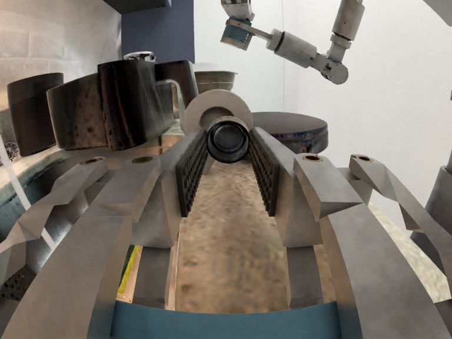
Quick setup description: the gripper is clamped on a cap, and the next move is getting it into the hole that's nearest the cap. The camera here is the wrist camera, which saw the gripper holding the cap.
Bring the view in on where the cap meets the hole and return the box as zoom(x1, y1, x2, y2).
zoom(180, 60, 290, 170)
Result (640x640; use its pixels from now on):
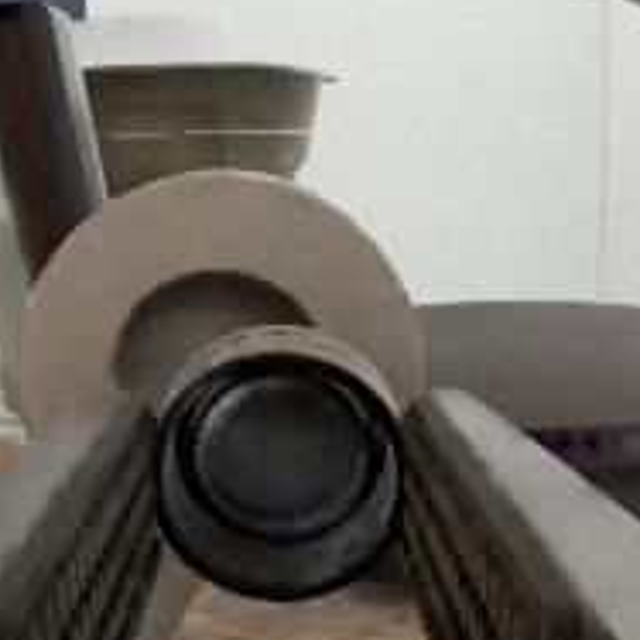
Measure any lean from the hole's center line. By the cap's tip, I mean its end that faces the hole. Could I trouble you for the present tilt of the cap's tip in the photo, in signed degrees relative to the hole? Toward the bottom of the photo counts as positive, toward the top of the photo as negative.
-4°
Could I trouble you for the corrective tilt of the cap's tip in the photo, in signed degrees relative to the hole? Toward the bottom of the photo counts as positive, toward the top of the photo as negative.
+4°
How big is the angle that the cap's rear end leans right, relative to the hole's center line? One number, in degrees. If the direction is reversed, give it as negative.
0
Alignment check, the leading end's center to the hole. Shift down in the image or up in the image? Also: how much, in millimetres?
up, 3.0 mm
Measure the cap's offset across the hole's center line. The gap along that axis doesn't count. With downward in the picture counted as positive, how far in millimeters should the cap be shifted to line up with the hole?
-3.0 mm
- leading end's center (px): (280, 440)
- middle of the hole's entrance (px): (218, 379)
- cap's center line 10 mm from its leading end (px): (279, 469)
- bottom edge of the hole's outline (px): (219, 485)
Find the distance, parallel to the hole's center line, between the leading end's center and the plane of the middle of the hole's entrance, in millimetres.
Can't tell exactly when looking along the axis: about 18 to 35 mm. A side view would settle it.
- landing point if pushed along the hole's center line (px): (279, 400)
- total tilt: 4 degrees
